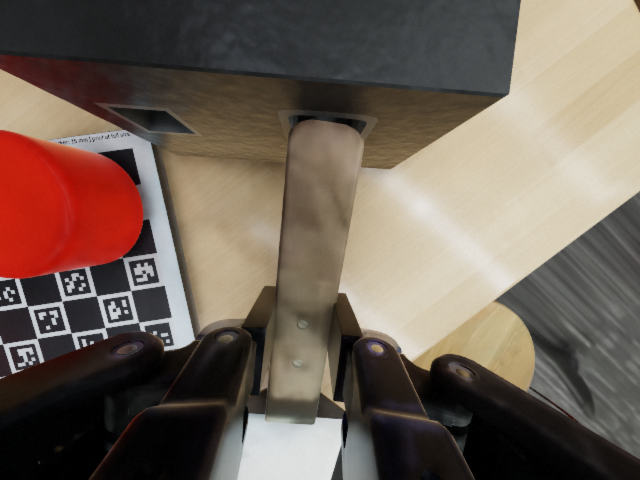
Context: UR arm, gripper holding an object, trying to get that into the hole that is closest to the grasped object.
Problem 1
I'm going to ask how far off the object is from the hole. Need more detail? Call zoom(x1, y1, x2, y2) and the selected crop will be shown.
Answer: zoom(200, 40, 550, 390)
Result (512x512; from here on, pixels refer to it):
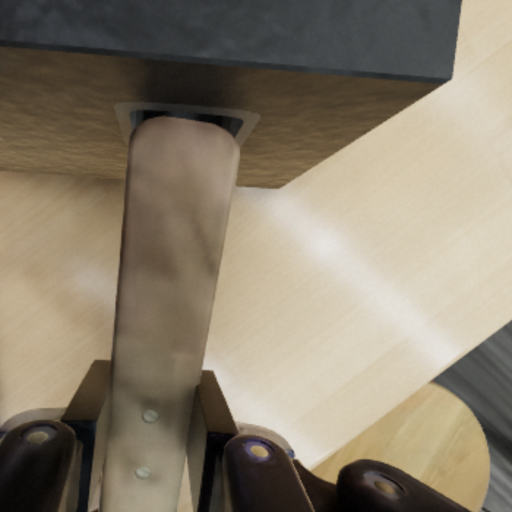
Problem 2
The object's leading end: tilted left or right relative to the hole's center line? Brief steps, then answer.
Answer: Leading end at (184, 137)
50 mm back along its center line: (161, 325)
If it were straight, that would be at (174, 326)
The difference has a component of 13.1 px left
At about 3.63 px/mm, that's 13.1 / 3.63 = 3.6 mm
Its rear end leans asin(3.6 / 50) = 4° that way, so its leading end points right
Answer: right
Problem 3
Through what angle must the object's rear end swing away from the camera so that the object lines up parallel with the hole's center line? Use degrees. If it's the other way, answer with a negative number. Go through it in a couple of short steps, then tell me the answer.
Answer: Leading end at (184, 137)
50 mm back along its center line: (161, 325)
If it were straight, that would be at (174, 326)
The difference has a component of 0.3 px farther from the camera
At about 0.73 px/mm, that's 0.3 / 0.73 = 0.4 mm
Its rear end leans asin(0.4 / 50) = 0° that way
Answer: 0
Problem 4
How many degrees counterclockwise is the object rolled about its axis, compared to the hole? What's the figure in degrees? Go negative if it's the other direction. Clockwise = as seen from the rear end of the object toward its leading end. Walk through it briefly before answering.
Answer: Across its leading end, its midline runs from (148, 132) to (220, 143)
Matched to the hole, that would run from (148, 132) to (220, 143)
So it's rolled about 0°
Answer: 0
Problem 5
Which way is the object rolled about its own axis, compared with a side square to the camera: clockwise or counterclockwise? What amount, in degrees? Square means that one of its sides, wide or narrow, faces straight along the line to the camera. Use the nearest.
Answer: clockwise, 2°
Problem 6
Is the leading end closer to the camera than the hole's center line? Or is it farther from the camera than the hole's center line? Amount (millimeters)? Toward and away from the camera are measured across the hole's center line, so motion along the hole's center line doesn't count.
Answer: closer, 3.8 mm
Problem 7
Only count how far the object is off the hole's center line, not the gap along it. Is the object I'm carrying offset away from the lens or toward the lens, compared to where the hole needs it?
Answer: It's offset toward the lens.
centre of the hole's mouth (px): (183, 138)
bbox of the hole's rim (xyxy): [130, 110, 241, 157]
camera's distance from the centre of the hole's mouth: 9.4 cm
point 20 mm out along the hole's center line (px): (179, 212)
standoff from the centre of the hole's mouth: 1.4 mm
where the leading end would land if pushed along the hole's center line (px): (185, 132)
